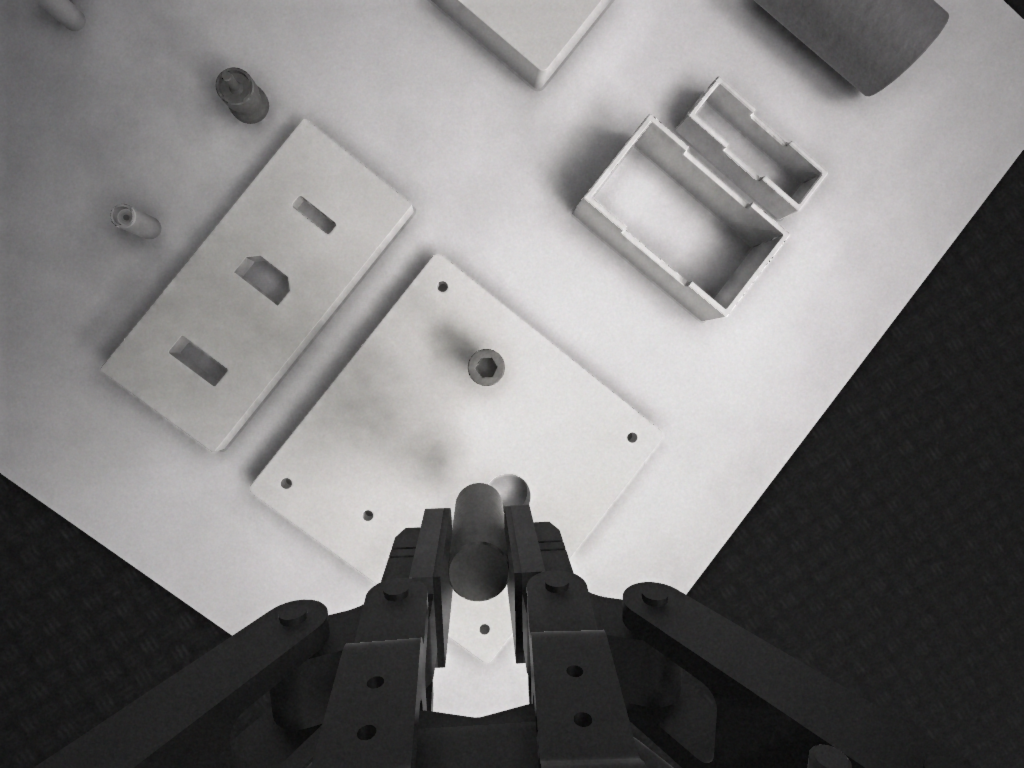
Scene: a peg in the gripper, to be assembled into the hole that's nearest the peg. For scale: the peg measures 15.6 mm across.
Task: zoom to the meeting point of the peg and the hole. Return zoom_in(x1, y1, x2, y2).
zoom_in(380, 430, 550, 600)
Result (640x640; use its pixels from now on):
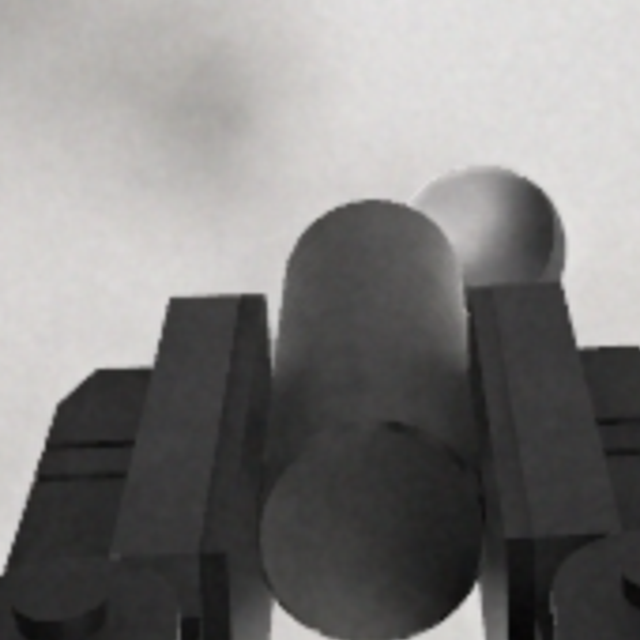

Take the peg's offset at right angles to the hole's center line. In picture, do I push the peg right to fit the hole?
Yes

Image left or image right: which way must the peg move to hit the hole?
Image right

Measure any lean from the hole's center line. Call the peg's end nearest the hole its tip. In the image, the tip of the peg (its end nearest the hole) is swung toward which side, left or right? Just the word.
right

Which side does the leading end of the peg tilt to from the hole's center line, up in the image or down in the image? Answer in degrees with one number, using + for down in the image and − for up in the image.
-6

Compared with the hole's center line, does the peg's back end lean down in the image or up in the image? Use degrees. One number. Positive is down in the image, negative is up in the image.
6

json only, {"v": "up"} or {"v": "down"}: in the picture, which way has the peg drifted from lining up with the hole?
{"v": "up"}

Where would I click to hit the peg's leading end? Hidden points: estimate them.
(373,283)

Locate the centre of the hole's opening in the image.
(480,251)

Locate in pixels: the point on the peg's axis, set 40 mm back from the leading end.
(372,477)

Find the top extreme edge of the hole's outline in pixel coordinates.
(480,165)

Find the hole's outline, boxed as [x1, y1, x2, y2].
[394, 166, 564, 336]

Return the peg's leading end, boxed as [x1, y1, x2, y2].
[284, 197, 461, 369]

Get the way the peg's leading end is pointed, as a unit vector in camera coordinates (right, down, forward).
[-0.06, -0.13, 0.99]

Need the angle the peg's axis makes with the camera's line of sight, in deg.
19 degrees

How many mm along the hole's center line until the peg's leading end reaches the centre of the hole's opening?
Can't tell exactly from nearly end-on: probably 17 to 40 mm. A look from the side would settle it.

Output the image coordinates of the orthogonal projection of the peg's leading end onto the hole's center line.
(500,305)

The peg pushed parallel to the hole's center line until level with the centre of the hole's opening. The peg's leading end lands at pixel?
(365,231)

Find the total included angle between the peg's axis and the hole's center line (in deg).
6 degrees
